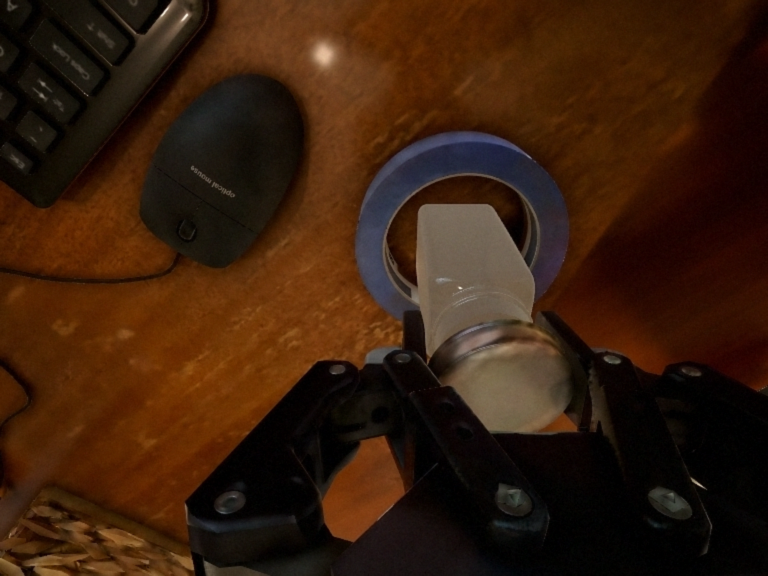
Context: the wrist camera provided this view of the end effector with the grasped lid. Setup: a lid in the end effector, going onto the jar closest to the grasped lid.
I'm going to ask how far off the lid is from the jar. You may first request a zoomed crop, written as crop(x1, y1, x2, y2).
crop(380, 230, 590, 440)
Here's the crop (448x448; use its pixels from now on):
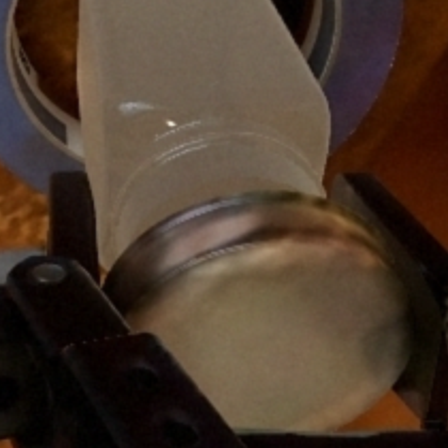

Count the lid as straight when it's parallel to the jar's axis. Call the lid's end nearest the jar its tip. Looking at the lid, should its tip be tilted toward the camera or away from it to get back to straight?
away

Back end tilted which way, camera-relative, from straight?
Away from the camera.

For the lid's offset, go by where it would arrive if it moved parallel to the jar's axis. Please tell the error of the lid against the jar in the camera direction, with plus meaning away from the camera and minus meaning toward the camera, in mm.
-5 mm

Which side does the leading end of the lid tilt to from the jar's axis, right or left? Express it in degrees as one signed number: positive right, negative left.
-1

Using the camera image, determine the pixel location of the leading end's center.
(243, 304)

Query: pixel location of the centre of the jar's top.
(229, 266)

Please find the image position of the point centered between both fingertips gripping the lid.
(206, 216)

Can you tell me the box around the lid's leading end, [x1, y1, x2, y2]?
[96, 188, 394, 402]

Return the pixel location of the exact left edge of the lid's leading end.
(101, 340)

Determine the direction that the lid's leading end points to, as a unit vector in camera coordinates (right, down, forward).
[-0.01, -0.56, 0.83]

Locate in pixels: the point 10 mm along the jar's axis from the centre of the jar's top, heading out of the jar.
(241, 306)

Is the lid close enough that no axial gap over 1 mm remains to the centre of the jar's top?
No

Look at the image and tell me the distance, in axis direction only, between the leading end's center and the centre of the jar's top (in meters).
0.016

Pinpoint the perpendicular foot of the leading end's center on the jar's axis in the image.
(248, 330)

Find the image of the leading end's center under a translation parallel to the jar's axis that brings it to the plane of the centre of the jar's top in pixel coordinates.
(225, 241)
